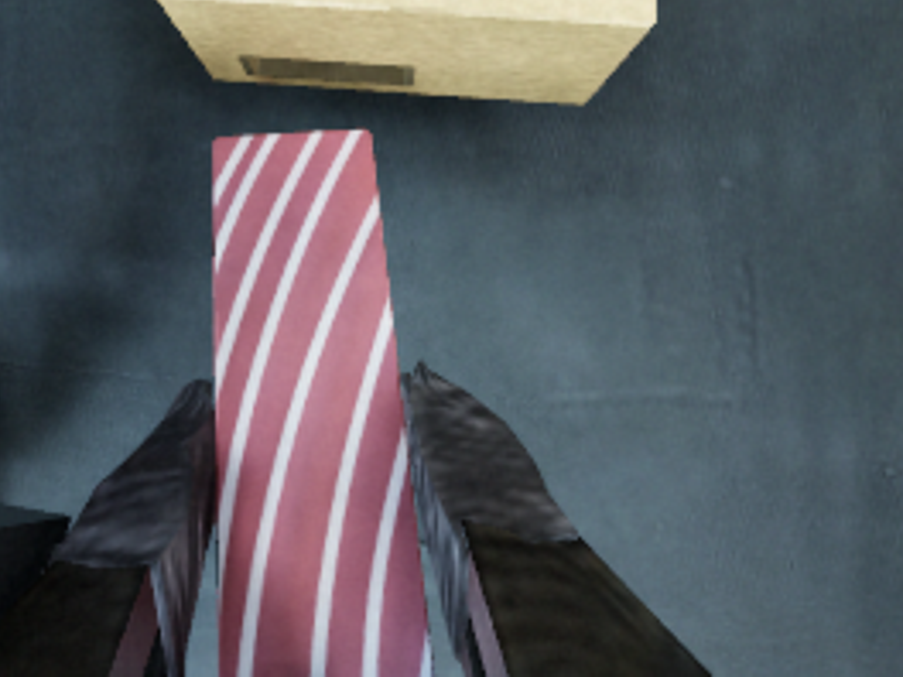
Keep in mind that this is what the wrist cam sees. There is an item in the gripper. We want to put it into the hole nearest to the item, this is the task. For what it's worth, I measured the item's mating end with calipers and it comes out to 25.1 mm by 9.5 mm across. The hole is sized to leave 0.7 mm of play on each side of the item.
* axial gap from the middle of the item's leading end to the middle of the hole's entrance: 13.2 mm
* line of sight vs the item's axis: 63°
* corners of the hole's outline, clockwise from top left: x=245, y=56, x=406, y=67, x=405, y=85, x=255, y=75
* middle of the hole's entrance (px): x=327, y=71
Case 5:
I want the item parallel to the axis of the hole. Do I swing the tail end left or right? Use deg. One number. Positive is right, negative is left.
-9
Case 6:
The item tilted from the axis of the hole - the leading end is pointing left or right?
left
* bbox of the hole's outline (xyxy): [245, 56, 406, 85]
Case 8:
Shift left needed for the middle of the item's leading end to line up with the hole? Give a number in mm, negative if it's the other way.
-4.7
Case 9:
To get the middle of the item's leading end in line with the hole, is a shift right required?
yes
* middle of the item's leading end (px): x=292, y=143
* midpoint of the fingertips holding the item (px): x=309, y=393
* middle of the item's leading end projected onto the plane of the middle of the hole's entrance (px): x=300, y=66
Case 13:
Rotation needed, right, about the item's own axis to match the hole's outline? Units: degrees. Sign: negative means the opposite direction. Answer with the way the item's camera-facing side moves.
-4
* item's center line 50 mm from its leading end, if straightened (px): x=256, y=486
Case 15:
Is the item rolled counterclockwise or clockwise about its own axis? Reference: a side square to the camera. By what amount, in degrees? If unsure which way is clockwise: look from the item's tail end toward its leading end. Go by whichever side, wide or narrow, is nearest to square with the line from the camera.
0°
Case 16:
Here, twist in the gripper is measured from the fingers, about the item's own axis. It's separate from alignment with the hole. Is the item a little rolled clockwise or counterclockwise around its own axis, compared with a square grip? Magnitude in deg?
clockwise, 3°
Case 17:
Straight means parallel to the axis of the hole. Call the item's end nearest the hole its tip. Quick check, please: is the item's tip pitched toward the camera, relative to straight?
No
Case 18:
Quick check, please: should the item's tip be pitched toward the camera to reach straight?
Yes
